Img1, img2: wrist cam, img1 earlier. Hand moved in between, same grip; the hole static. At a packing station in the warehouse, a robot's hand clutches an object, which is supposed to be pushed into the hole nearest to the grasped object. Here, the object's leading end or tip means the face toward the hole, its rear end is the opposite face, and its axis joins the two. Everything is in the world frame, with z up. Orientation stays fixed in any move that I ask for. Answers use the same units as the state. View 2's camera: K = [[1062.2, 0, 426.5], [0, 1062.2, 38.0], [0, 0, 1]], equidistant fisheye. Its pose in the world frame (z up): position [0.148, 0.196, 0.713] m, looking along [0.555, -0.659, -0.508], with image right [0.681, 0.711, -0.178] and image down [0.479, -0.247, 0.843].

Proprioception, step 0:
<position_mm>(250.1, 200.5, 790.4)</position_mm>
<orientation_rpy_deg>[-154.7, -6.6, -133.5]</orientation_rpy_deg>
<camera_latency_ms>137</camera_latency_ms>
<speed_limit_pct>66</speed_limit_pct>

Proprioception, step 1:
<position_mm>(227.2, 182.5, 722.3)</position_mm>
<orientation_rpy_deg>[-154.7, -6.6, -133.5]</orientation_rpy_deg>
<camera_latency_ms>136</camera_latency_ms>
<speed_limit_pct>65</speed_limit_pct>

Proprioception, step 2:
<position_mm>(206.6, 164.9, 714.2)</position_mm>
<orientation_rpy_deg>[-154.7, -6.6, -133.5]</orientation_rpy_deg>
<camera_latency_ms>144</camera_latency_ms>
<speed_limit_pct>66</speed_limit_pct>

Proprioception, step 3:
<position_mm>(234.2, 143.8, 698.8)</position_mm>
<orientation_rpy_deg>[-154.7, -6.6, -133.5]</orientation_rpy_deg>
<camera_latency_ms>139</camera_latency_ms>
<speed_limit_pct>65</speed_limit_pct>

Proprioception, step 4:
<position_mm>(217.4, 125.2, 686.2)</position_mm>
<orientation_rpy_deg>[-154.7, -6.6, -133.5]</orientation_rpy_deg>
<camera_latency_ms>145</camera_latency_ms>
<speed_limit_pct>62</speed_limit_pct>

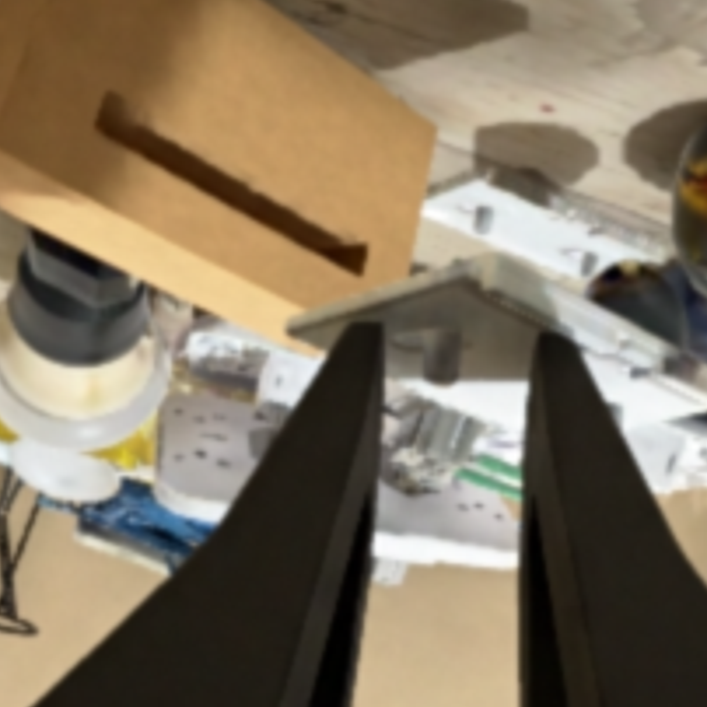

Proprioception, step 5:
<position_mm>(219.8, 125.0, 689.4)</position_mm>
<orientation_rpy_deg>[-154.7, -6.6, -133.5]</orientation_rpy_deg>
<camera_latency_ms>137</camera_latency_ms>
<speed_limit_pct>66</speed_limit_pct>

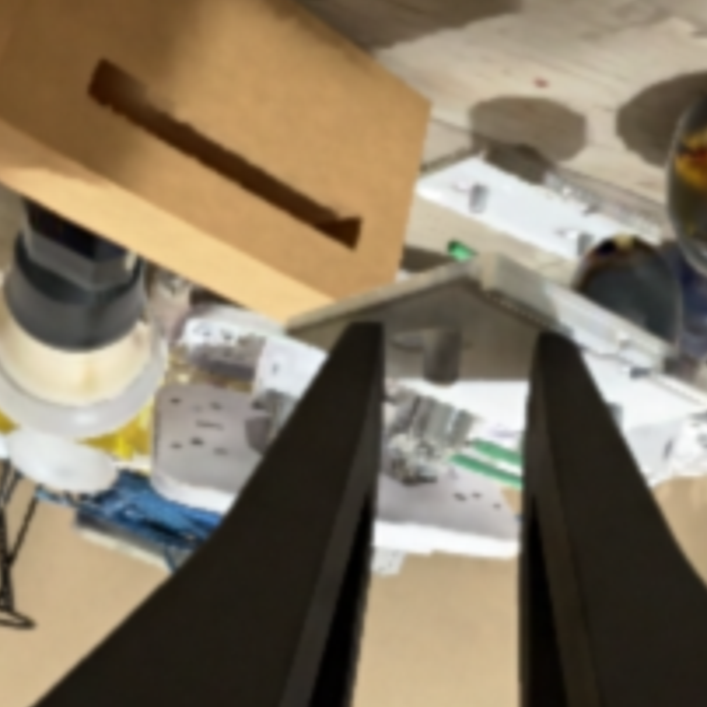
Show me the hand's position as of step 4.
(217.4, 125.2, 686.2)

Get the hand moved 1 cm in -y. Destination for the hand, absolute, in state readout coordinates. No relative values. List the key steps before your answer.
Now at (219.8, 125.0, 689.4)
Move by (0.0, -10.0, 0.0)
x: 219.8 + 0.0 = 219.8
y: 125.0 - 10.0 = 115.0
z: 689.4 + 0.0 = 689.4
=> (219.8, 115.0, 689.4)
